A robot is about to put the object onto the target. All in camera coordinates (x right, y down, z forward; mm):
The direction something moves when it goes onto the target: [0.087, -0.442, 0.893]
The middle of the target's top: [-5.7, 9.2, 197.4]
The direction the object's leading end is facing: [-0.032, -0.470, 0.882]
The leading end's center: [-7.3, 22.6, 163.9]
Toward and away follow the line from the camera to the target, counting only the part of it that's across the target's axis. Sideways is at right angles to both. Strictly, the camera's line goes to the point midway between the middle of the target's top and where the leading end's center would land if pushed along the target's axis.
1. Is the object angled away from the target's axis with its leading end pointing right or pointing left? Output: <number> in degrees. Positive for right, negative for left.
-7.0
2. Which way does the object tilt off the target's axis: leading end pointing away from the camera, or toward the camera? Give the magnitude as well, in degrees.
0.3 degrees toward
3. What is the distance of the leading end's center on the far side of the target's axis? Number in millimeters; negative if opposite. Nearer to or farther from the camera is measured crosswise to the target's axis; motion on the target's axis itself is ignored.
-3.1
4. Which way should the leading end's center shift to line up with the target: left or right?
left
